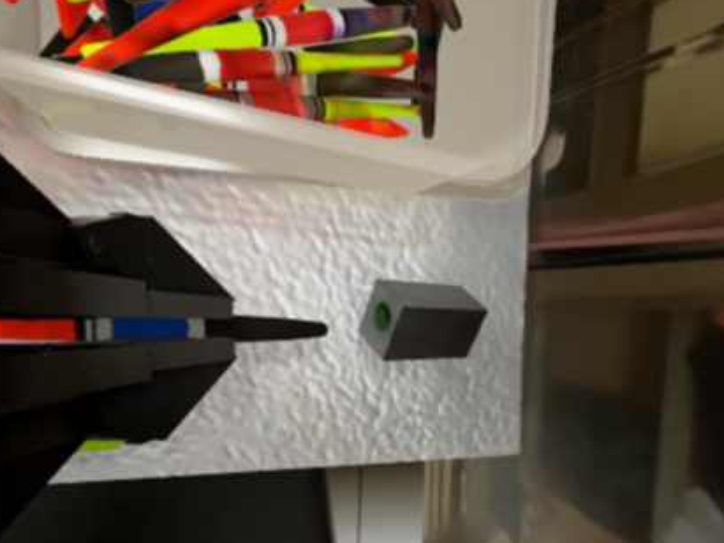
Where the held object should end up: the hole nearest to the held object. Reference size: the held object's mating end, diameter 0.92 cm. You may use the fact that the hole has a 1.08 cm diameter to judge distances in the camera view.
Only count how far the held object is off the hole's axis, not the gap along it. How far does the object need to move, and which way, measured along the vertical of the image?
5.0 mm toward the top
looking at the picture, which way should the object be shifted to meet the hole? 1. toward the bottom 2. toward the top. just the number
2
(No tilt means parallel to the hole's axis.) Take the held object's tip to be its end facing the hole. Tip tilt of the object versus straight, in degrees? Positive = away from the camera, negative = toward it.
-2.6°
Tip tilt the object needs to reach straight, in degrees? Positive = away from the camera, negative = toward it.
+2.6°
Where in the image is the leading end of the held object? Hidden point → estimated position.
(326, 329)
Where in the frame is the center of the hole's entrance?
(382, 316)
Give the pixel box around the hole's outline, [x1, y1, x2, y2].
[374, 303, 390, 330]
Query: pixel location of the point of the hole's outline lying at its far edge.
(374, 316)
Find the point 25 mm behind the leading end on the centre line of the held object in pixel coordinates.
(256, 329)
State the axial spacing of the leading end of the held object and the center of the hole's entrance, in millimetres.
24.3 mm
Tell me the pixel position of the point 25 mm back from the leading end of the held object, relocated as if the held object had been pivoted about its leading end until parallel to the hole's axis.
(257, 329)
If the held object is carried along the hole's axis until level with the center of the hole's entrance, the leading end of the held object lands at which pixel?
(382, 329)
